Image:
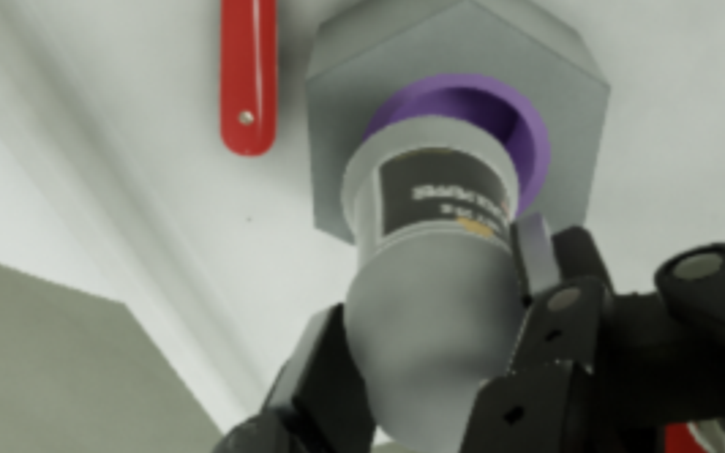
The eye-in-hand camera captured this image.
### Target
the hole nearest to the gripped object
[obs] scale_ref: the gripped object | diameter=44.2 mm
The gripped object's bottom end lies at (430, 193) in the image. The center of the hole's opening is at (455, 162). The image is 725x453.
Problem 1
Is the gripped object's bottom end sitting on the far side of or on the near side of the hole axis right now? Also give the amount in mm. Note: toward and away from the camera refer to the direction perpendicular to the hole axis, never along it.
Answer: Near side, 5.5 mm
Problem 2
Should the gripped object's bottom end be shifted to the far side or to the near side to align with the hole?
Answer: Far side
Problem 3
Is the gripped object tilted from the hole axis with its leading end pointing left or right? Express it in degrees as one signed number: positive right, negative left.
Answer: 0
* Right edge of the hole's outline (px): (535, 153)
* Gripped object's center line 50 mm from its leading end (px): (442, 329)
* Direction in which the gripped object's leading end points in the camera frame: [-0.05, -0.56, 0.82]
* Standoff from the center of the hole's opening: 23.9 mm
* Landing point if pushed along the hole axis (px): (426, 148)
